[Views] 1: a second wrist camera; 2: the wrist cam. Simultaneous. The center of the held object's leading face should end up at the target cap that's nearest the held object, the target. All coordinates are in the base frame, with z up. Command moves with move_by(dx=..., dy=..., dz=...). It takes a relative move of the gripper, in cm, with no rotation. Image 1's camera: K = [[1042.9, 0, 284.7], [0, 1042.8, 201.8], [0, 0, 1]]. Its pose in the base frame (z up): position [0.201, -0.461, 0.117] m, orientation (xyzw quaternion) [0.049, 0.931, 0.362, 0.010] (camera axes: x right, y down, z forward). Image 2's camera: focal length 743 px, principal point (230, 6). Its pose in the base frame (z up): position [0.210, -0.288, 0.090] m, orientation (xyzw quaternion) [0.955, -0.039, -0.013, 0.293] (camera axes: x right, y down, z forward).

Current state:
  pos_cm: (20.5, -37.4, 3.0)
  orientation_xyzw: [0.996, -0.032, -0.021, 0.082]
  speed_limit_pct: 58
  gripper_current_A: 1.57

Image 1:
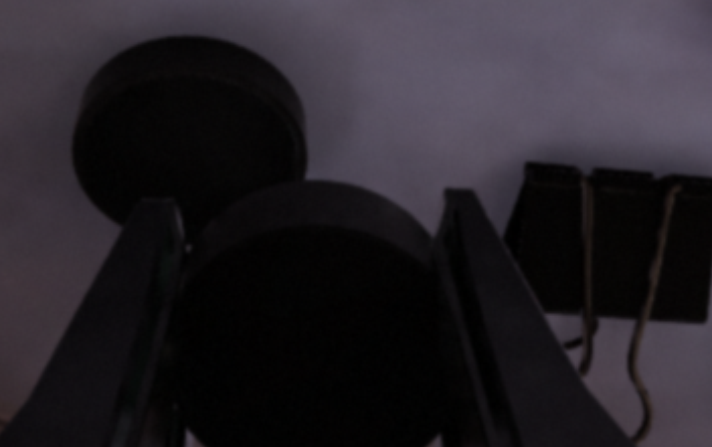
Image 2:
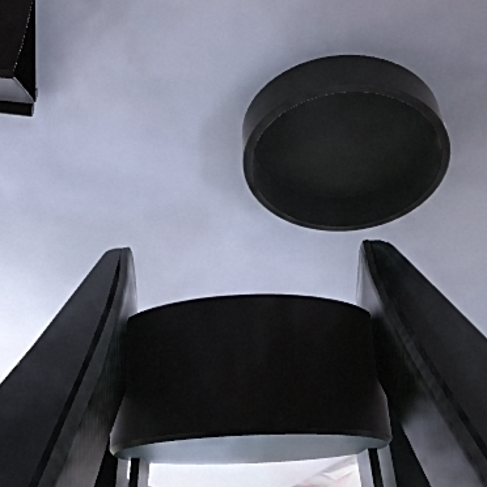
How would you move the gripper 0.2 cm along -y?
move_by(dx=0.0, dy=-0.2, dz=0.0)
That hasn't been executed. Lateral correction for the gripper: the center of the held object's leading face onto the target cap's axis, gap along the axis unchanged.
move_by(dx=1.6, dy=-0.1, dz=0.0)
